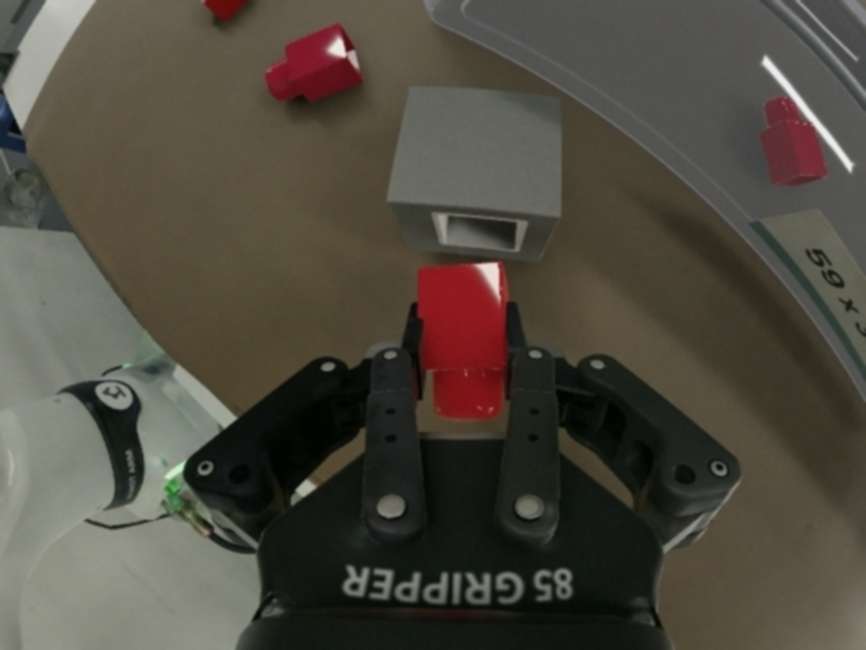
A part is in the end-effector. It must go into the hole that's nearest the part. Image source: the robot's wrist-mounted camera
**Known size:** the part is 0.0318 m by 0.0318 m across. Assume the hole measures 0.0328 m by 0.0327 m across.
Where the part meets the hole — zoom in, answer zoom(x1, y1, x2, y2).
zoom(300, 170, 640, 510)
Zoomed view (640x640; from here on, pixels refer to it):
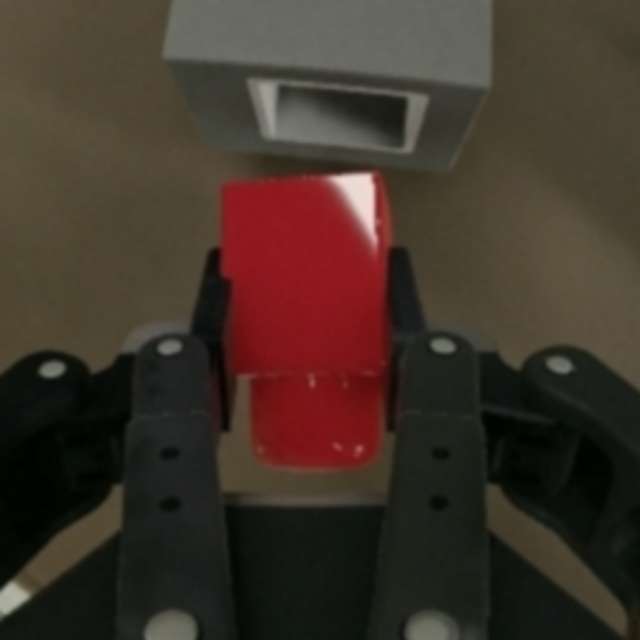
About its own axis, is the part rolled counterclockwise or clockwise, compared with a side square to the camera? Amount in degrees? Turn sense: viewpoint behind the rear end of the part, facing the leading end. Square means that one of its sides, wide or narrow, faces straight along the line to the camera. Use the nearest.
9.1 deg counterclockwise
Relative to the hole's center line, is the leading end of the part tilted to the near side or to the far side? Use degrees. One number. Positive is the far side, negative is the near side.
+1.6
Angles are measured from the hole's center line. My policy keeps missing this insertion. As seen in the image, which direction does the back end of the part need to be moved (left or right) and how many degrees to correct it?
Left, 7.8 degrees
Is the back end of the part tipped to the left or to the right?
right
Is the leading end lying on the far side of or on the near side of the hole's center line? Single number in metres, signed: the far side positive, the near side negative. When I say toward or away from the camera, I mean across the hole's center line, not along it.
-0.0019
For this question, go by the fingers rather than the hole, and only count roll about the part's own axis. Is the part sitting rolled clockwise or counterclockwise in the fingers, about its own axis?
counterclockwise
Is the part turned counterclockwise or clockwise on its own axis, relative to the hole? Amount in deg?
7.9 deg counterclockwise
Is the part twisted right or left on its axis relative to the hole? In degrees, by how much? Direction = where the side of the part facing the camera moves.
7.9 deg left
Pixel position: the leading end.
(312, 198)
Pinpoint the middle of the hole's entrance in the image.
(337, 118)
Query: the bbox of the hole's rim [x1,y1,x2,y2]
[258, 82, 417, 149]
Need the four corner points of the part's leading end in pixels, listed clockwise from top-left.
(219, 182), (379, 170), (390, 212), (257, 221)
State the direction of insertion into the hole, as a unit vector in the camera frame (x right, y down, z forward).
[0.13, -0.98, 0.12]
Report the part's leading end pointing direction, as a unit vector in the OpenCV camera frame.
[0.00, -0.99, 0.16]
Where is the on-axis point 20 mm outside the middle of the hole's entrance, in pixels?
(328, 203)
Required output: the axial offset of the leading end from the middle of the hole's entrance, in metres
0.0197
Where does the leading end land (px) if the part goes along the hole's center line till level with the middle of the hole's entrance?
(321, 113)
